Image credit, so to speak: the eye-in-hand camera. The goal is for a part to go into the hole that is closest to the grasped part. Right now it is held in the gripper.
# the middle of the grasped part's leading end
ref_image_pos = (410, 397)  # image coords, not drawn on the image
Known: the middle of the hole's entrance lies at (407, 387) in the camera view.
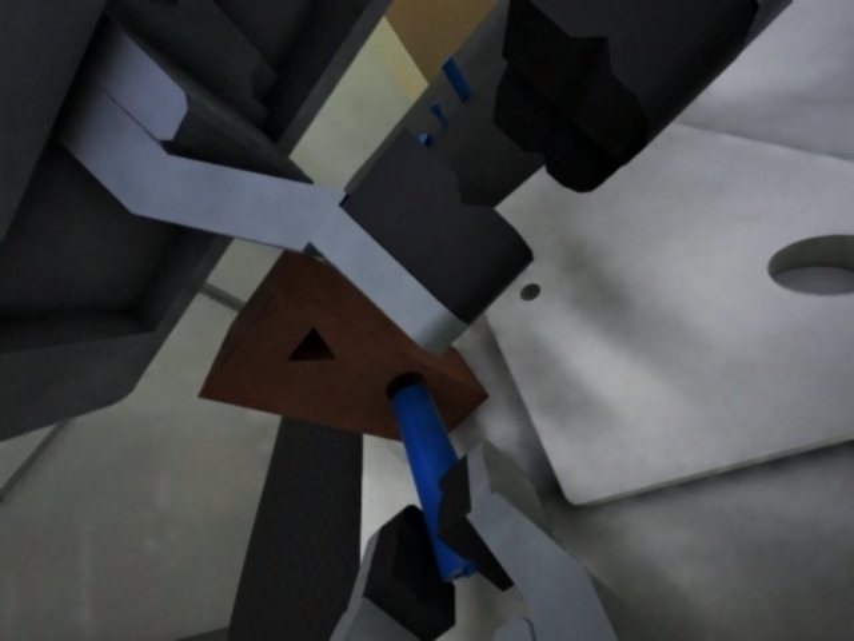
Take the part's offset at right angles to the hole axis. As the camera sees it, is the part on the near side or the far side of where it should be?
the far side
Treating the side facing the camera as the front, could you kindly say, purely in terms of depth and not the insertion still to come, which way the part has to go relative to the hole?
Toward the front
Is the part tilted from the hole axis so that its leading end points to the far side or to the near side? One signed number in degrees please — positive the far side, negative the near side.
+1
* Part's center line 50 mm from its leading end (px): (472, 567)
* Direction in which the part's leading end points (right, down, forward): [-0.33, -0.53, 0.78]
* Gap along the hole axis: 2 mm
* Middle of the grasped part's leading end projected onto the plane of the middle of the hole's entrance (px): (409, 393)
